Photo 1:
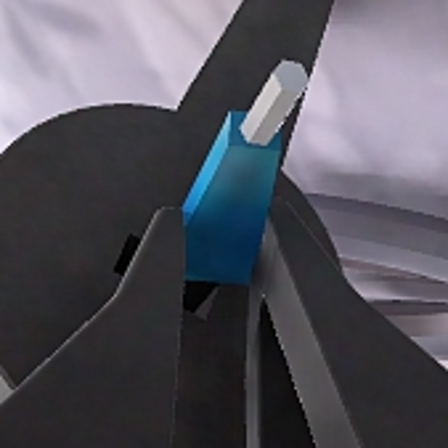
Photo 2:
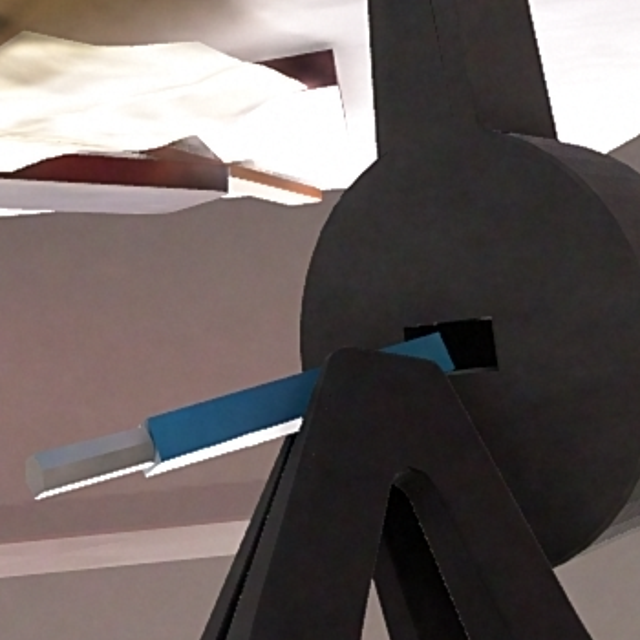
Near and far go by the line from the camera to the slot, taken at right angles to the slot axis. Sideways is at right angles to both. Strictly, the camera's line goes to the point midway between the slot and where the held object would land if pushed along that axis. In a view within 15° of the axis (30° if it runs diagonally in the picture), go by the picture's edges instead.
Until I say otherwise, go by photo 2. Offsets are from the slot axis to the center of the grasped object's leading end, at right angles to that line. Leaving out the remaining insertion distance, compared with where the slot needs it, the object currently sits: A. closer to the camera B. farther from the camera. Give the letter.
A
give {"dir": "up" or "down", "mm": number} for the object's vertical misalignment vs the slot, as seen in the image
{"dir": "down", "mm": 1.9}
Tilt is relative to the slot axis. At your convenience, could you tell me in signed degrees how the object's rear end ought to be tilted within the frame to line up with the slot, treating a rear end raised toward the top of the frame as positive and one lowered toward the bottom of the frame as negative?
+7°
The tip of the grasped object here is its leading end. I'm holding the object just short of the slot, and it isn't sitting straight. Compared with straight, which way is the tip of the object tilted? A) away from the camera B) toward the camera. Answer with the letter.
B
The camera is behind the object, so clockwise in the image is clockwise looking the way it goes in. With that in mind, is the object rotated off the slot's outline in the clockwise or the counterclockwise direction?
It's rotated off in the counterclockwise direction.
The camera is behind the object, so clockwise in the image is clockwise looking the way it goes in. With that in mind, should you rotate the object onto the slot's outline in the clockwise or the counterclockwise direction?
Rotate it in the clockwise direction.
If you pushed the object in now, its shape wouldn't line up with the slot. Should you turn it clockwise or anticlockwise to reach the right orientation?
Turn it clockwise.
